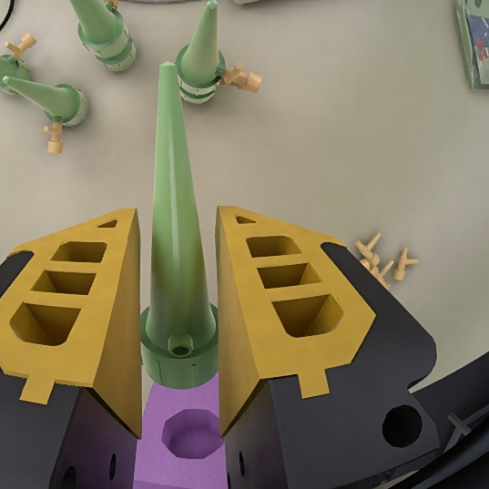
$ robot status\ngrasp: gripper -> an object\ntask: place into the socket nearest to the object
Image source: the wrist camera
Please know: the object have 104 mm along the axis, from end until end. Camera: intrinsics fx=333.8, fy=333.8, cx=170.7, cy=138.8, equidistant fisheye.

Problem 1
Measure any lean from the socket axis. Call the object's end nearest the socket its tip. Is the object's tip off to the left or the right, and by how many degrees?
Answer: The left, 3.0°
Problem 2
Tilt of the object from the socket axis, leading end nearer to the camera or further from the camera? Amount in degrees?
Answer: further, 2.8°
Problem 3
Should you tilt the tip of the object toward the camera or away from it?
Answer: toward
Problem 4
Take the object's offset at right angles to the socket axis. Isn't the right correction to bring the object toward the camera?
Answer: No
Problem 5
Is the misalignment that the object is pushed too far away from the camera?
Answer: No
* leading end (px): (182, 357)
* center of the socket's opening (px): (193, 433)
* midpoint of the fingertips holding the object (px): (177, 217)
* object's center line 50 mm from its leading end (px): (177, 256)
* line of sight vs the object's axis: 35.3°
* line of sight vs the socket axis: 24.9°
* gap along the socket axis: 88.6 mm
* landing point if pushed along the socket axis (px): (194, 444)
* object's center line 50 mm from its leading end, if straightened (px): (168, 253)
